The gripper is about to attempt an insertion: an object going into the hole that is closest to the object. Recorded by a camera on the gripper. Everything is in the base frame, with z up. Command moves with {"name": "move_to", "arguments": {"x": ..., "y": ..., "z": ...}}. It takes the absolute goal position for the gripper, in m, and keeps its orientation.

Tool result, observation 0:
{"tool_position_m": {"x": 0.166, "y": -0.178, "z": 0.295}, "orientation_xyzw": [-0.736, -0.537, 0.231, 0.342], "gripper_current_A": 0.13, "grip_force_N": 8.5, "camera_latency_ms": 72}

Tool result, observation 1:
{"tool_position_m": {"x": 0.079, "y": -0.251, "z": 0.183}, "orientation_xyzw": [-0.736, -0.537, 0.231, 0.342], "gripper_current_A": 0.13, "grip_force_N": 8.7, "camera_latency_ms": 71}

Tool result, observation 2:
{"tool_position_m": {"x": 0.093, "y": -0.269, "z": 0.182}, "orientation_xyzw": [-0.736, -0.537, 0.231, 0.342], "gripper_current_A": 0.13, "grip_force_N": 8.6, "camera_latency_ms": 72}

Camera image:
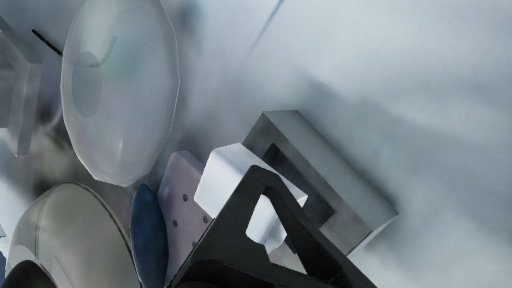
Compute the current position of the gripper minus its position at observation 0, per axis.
{"x": -0.073, "y": -0.091, "z": -0.113}
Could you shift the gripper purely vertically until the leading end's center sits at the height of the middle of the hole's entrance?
{"name": "move_to", "arguments": {"x": 0.093, "y": -0.269, "z": 0.178}}
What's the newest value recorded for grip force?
8.6 N
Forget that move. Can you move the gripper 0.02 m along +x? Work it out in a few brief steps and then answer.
Now at {"x": 0.093, "y": -0.269, "z": 0.182}
Move by {"x": 0.020, "y": 0.000, "z": 0.000}
x: 0.093 + 0.020 = 0.113
y: -0.269 + 0.000 = -0.269
z: 0.182 + 0.000 = 0.182
Answer: {"name": "move_to", "arguments": {"x": 0.113, "y": -0.269, "z": 0.182}}
